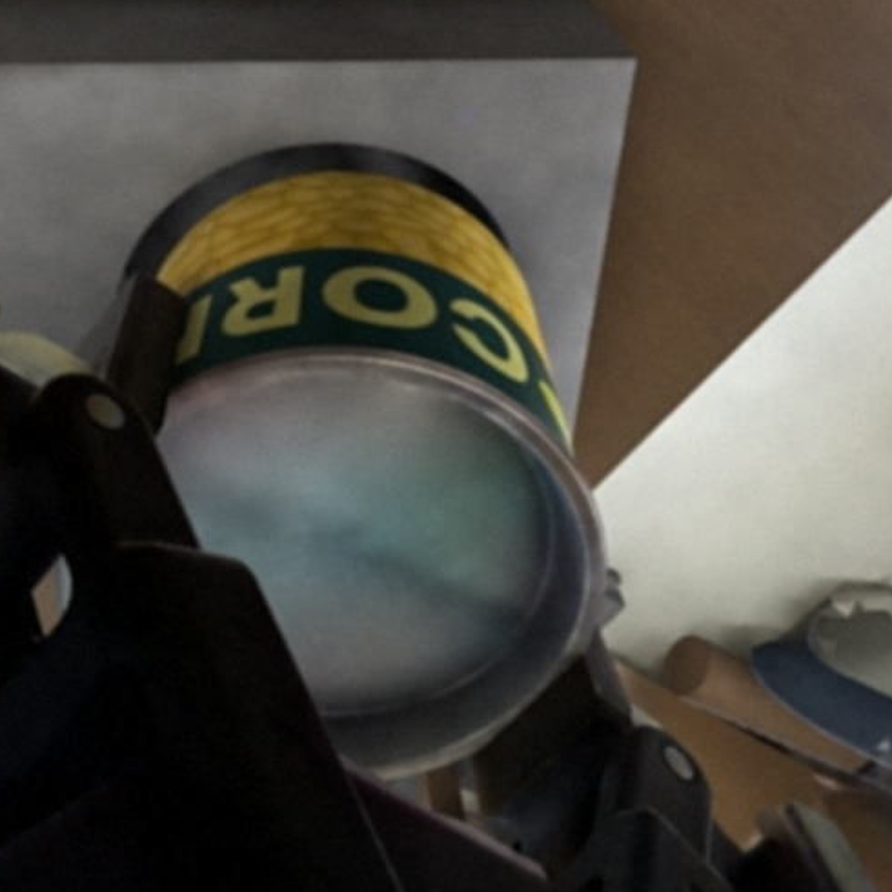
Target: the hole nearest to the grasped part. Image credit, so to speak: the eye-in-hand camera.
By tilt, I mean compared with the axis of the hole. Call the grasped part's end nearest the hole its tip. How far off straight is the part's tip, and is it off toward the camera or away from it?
8°, away from the camera
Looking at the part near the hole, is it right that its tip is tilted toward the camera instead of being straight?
No
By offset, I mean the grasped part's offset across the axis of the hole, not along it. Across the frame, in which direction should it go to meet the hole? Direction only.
left
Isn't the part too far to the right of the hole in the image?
Yes
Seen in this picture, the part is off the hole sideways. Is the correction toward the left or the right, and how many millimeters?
Toward the left, 2 mm
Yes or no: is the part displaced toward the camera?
No
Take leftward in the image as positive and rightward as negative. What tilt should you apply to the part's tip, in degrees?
6°
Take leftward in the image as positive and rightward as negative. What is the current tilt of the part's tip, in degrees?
-6°
